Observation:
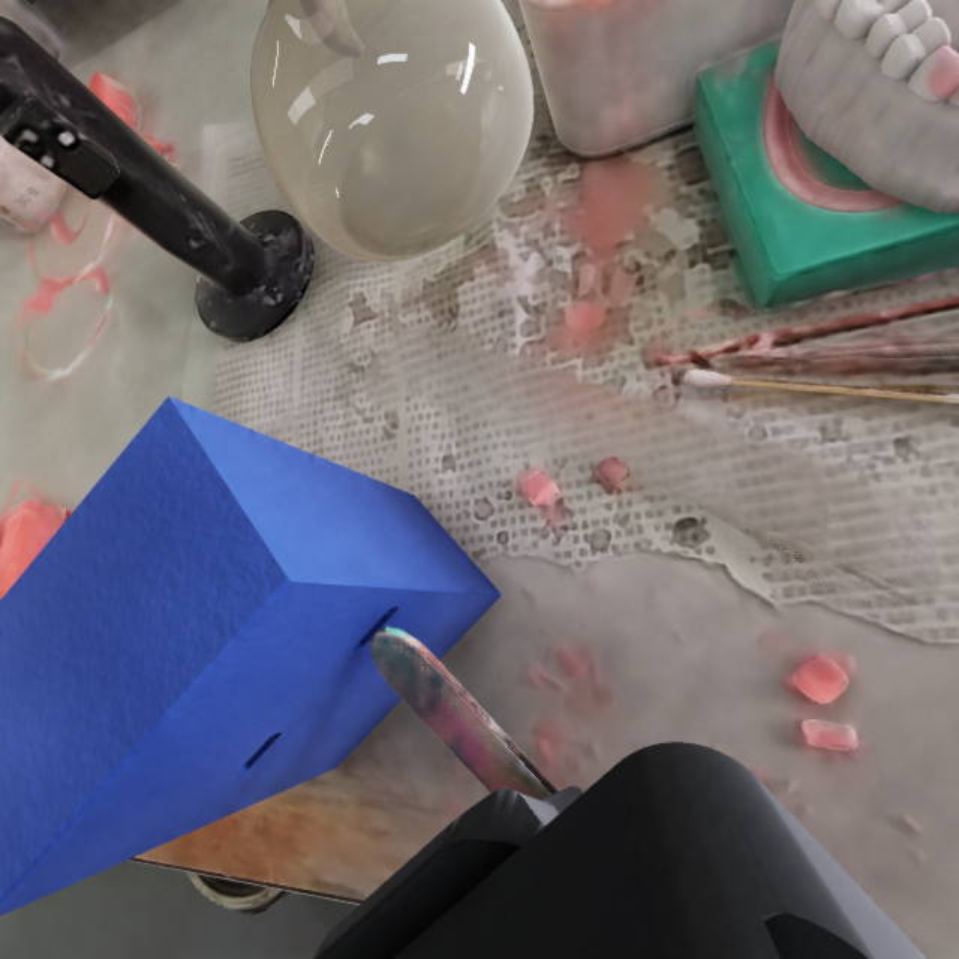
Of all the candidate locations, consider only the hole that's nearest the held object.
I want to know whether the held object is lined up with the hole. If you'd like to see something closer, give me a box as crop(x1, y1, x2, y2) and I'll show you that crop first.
crop(270, 550, 550, 830)
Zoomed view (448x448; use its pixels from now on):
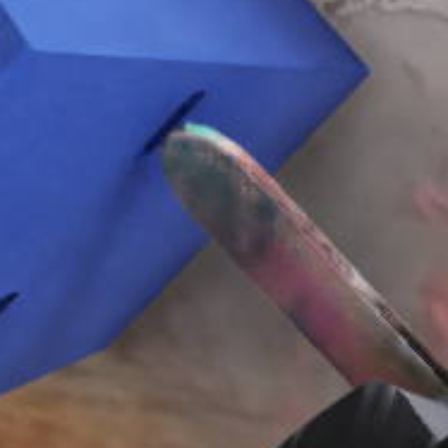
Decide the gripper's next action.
Swing the held object's rear end 7 degrees left and 21 degrees to the near side, pivoting on its leading end. Turn it 14 degrees clockwise, as seen from its rear end. Shift the held object 3 mm to the far side. Then slide it straight in.
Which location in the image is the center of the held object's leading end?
(169, 131)
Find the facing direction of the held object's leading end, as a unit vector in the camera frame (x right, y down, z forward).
[-0.69, -0.72, 0.06]
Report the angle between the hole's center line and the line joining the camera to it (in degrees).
70
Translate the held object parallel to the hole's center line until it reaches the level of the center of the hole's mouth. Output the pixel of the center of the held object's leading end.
(163, 121)
